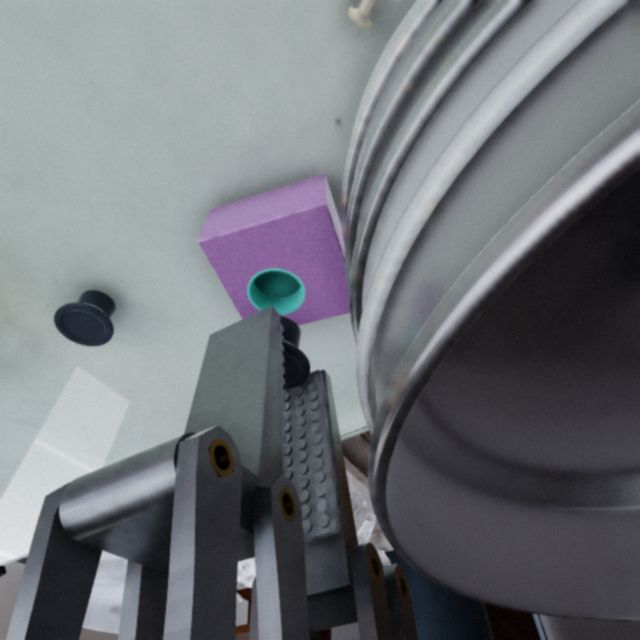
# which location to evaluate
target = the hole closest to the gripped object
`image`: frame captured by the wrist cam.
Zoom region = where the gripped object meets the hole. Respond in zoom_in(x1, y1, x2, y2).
zoom_in(200, 230, 330, 360)
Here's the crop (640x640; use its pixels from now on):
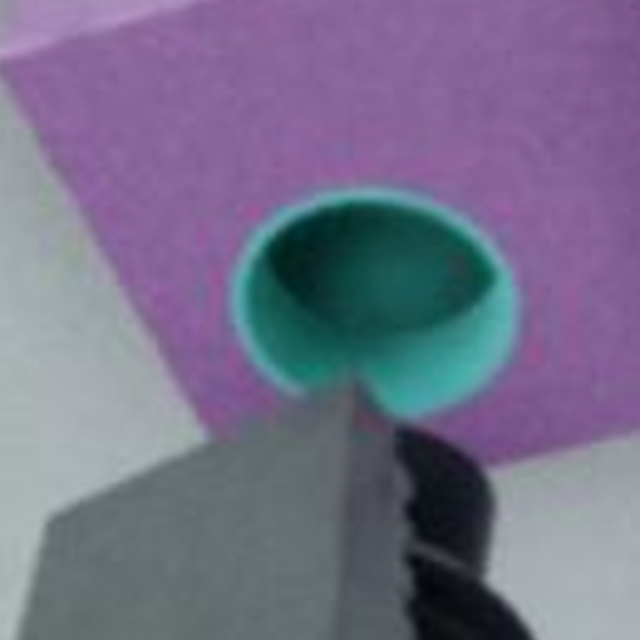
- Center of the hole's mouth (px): [375, 309]
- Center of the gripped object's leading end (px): [384, 498]
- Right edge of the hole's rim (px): [504, 323]
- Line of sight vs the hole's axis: 37°
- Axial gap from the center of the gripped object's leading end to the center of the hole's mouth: 22.2 mm
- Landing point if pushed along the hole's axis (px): [403, 312]
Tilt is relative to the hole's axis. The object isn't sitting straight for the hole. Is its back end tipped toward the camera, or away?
Away
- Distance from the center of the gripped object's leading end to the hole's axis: 2.2 mm
